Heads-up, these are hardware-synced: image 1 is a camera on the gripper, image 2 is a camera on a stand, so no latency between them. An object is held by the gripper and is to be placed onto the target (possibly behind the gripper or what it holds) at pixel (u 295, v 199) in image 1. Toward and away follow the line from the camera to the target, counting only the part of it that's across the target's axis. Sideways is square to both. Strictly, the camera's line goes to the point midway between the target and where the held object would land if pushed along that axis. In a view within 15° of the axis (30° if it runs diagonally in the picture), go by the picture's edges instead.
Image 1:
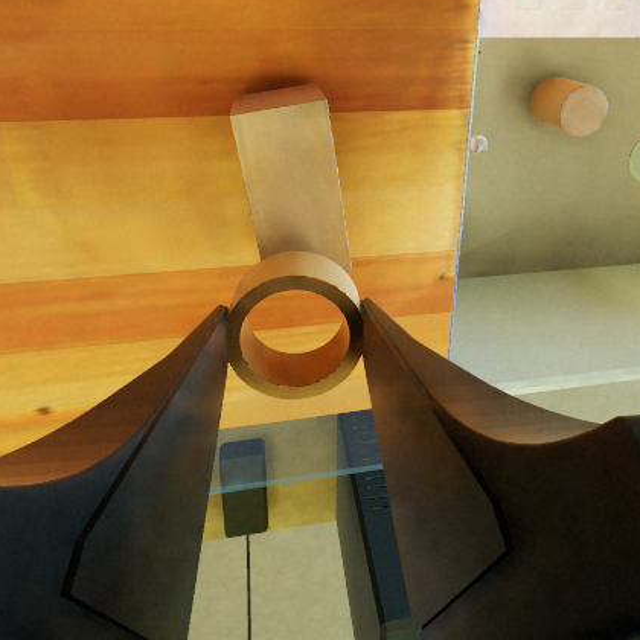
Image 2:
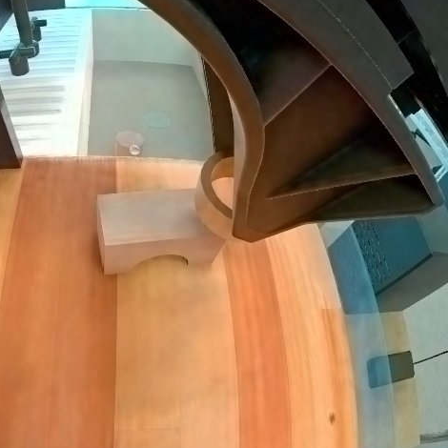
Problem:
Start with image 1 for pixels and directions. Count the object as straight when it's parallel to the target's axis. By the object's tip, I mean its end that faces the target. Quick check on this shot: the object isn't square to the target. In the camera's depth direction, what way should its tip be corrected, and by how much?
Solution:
Toward the camera, 4°
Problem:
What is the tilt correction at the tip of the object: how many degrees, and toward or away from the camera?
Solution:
4° toward the camera
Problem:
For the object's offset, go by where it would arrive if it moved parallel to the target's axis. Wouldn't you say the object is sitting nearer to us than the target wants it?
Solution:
No
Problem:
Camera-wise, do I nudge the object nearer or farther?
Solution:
nearer
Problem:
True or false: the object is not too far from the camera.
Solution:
False
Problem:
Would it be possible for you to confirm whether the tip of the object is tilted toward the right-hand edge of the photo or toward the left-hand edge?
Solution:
It is tilted toward the right-hand edge.
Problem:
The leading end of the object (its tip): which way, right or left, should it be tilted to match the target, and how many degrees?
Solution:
Left, 5°
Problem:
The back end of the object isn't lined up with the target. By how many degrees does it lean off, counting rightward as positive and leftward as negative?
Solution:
-5°
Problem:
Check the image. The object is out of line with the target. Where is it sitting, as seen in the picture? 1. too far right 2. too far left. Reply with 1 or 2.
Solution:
2
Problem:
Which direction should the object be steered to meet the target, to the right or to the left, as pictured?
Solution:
It should be steered to the right.
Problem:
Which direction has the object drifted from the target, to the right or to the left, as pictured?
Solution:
It has drifted to the left.
